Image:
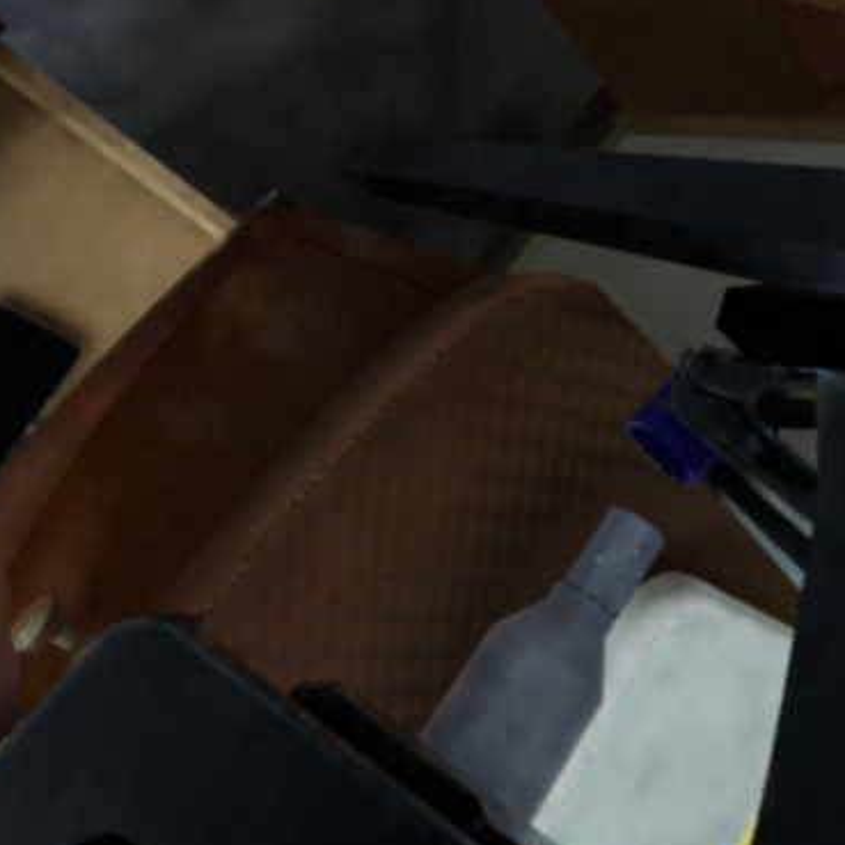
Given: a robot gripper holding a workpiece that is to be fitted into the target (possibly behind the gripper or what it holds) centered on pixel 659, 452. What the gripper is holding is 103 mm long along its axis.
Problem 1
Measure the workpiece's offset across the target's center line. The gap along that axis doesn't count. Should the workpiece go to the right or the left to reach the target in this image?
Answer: The left

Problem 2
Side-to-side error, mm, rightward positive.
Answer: 6.6 mm

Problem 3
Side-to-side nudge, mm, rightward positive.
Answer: -6.6 mm

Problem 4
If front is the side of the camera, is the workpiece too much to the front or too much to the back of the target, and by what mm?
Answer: Too much to the back, 14.1 mm.

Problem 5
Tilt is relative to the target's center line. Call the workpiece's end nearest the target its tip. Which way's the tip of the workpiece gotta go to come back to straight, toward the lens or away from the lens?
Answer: Toward

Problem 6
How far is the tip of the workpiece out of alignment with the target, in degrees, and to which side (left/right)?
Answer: 10 degrees, left

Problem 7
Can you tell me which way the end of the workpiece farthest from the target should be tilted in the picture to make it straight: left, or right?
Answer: Left
